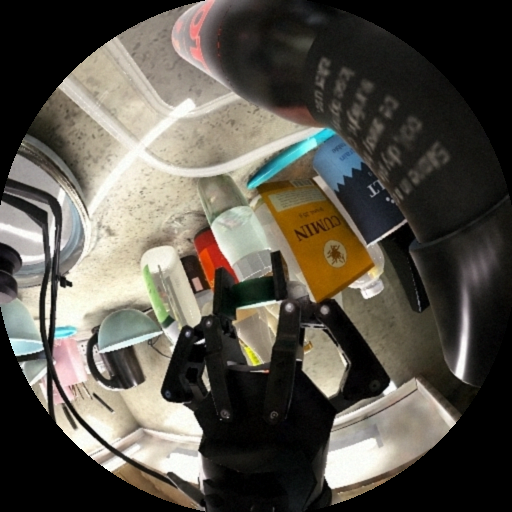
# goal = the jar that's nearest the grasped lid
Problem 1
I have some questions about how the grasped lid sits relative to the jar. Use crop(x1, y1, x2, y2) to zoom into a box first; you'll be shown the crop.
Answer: crop(200, 230, 300, 330)
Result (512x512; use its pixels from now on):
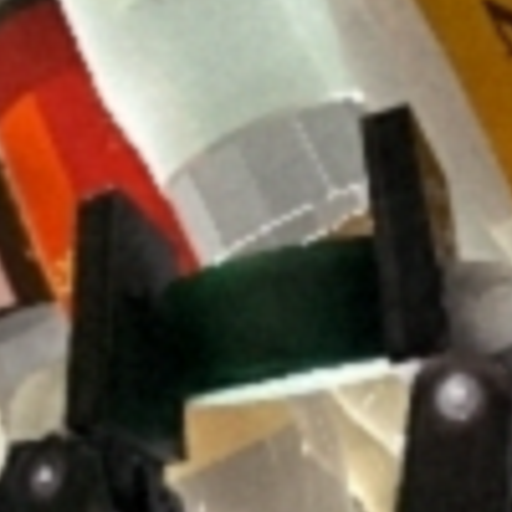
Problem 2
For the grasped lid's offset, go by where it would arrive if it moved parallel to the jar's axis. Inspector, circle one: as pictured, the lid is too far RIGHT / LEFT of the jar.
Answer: Left
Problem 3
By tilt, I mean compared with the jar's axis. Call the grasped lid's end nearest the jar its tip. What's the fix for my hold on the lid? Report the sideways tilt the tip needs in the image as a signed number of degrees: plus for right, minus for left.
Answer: -14°
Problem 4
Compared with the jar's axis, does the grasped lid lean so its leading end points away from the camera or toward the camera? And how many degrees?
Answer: Away, 6°
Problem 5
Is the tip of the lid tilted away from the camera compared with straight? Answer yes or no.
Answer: yes
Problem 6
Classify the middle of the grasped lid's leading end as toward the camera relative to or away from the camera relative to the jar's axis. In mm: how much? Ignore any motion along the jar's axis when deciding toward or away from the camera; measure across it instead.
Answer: Unclear from this view: probably between 11 mm toward and 13 mm away. A closer look or another angle would help.
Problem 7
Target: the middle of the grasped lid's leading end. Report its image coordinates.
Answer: (292, 271)
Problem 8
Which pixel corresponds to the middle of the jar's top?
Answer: (303, 227)
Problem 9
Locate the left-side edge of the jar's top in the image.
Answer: (204, 276)
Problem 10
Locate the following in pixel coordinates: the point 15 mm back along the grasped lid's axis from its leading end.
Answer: (312, 365)
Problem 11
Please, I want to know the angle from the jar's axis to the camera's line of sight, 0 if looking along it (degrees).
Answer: 82°
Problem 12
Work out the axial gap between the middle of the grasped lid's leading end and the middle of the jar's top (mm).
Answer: 6 mm
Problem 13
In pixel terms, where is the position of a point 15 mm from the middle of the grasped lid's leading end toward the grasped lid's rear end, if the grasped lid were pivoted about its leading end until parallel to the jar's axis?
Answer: (336, 357)
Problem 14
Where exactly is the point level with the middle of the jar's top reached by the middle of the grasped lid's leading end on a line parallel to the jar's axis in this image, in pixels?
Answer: (275, 236)
